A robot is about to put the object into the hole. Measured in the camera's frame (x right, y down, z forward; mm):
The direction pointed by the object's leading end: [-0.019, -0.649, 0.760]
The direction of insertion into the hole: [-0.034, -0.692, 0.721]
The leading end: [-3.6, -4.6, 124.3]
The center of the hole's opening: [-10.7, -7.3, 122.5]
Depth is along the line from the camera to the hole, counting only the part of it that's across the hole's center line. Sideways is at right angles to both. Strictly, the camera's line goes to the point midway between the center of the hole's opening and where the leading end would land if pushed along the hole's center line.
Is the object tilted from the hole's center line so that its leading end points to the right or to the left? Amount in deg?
right, 1°

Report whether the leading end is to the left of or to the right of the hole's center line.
right

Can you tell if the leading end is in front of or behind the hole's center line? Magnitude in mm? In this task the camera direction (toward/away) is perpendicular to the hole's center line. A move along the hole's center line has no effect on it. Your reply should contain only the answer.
behind, 2.8 mm

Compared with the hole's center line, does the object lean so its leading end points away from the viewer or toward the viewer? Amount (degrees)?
away, 3°
